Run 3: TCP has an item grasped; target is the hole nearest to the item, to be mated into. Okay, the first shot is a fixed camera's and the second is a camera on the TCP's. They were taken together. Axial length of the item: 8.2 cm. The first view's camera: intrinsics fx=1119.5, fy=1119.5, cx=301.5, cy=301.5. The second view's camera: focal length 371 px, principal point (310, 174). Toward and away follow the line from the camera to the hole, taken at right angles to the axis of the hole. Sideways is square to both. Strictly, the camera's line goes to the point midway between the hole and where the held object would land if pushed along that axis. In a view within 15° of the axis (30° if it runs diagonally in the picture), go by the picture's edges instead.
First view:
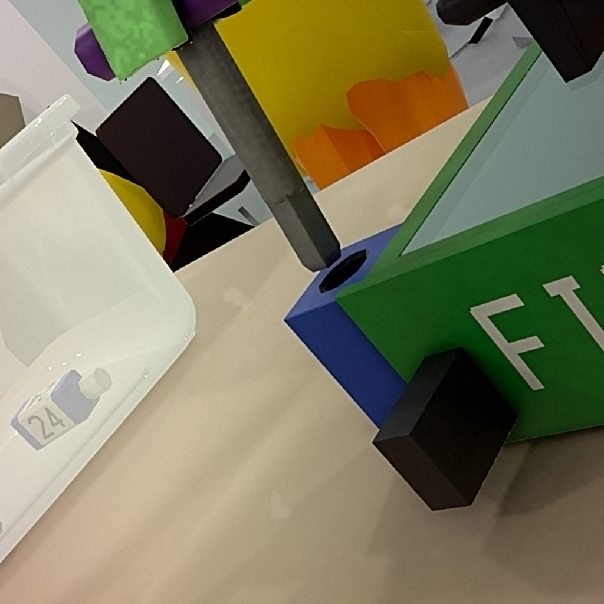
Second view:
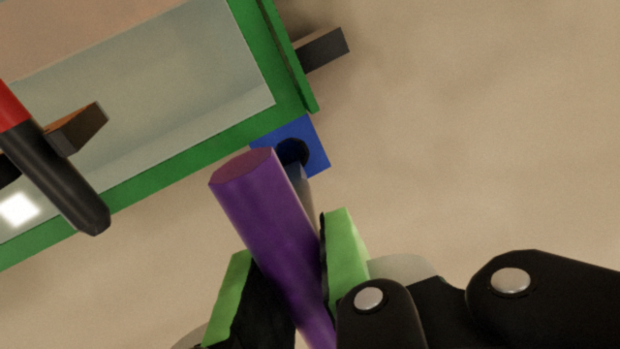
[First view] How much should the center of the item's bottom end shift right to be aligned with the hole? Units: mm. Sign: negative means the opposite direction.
2.1

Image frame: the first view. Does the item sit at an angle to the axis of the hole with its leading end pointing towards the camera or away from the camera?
Towards

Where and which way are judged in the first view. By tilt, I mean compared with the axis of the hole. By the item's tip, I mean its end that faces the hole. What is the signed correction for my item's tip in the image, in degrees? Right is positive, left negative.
10°

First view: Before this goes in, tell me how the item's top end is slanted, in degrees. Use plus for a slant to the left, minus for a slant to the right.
-10°

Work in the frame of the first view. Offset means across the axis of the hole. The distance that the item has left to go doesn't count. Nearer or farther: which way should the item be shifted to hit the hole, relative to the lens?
Nearer

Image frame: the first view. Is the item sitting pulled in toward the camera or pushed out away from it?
Pushed out away from the camera, 5.2 mm.
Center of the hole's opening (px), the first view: (343, 270)
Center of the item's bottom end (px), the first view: (327, 264)
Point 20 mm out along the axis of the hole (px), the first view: (293, 210)
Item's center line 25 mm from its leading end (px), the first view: (277, 179)
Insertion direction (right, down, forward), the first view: [0.63, 0.73, 0.28]
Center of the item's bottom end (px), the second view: (294, 169)
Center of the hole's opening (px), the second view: (291, 155)
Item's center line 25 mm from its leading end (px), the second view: (296, 194)
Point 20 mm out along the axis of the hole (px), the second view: (301, 172)
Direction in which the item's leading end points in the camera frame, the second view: [-0.07, -0.38, 0.92]
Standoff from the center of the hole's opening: 2.5 mm
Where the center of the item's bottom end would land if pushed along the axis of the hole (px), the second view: (293, 167)
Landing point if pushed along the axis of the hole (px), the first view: (333, 272)
